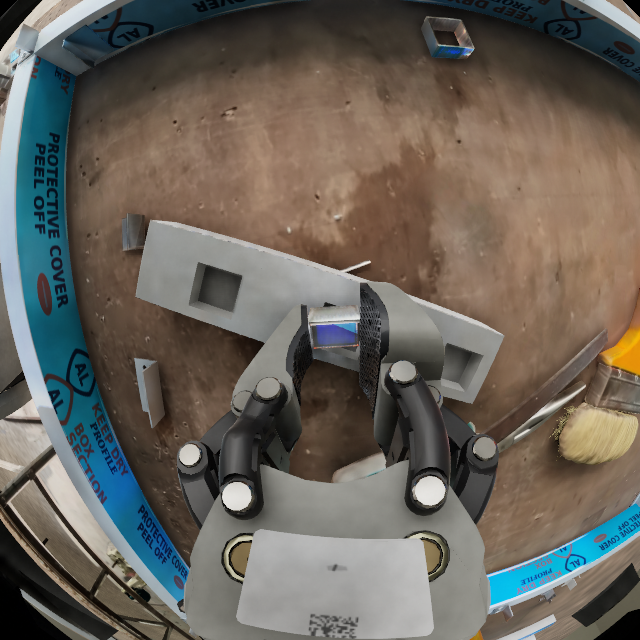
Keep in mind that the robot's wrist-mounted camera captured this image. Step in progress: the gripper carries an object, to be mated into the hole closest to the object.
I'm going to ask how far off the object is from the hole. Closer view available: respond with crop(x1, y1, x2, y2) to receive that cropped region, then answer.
crop(270, 260, 390, 380)
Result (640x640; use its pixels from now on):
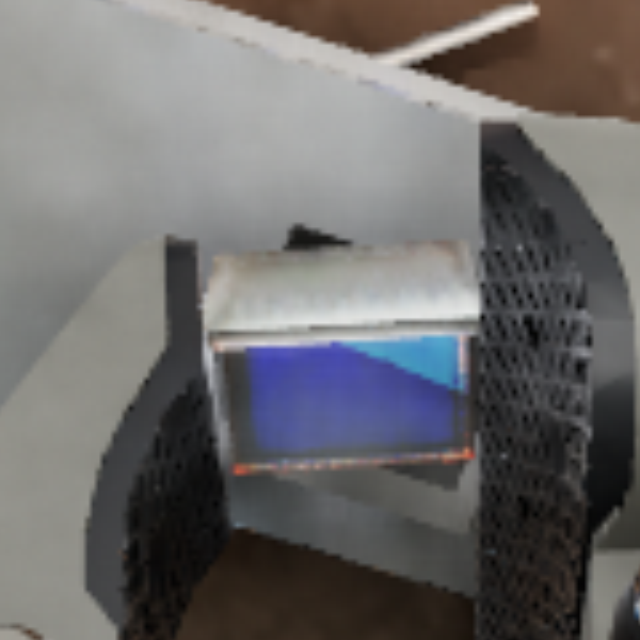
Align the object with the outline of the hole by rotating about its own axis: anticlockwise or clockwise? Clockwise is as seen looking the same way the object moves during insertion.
Clockwise
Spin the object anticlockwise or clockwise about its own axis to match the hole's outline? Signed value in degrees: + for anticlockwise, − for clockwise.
-22
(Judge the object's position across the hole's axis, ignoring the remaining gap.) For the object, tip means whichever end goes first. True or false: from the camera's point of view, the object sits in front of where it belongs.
True
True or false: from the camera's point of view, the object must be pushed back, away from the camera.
True
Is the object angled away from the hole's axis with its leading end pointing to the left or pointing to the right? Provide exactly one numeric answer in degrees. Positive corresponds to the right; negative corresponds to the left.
1
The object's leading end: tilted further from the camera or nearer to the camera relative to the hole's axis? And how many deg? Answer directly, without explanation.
3° nearer
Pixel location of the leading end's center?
x=347, y=356
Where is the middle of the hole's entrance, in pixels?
x=382, y=384
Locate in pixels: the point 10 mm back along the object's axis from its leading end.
x=348, y=396
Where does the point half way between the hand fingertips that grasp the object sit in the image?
x=342, y=254
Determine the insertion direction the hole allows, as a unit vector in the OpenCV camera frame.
[0.03, -0.24, 0.97]
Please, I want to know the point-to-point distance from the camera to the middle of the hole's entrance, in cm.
14.2 cm
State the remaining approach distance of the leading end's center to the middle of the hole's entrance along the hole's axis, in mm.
2.1 mm
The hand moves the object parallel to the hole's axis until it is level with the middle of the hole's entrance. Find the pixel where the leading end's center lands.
x=347, y=350
